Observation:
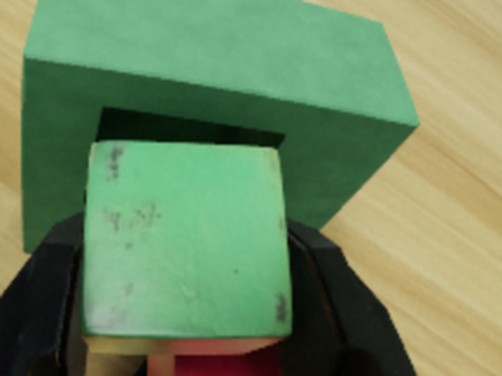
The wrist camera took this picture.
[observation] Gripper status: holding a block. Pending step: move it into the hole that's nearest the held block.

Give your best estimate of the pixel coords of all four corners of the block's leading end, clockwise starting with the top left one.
(90, 137), (280, 146), (239, 210), (95, 206)

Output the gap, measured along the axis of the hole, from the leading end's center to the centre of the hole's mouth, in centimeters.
0.8 cm

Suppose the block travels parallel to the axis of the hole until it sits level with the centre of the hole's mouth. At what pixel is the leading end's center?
(176, 154)

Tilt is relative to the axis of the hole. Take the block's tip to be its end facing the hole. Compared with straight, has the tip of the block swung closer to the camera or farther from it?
closer

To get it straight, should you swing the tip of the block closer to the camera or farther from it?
farther

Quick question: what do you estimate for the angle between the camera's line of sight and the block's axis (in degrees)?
66°

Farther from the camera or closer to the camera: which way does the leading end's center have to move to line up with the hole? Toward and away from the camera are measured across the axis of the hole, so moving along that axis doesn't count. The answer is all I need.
Farther

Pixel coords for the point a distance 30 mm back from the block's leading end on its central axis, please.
(177, 305)

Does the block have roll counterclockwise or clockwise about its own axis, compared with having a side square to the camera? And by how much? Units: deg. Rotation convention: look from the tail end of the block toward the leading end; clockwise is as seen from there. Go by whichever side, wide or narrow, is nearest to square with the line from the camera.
Clockwise, 7°

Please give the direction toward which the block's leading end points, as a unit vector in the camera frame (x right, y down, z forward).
[0.00, -0.90, 0.44]

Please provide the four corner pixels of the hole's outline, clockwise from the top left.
(102, 105), (288, 134), (229, 220), (83, 203)

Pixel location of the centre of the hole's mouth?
(176, 172)

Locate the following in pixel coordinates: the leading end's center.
(176, 180)

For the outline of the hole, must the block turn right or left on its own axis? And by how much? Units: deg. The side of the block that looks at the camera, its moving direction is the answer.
Right, 8°

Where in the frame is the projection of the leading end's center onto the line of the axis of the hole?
(176, 198)
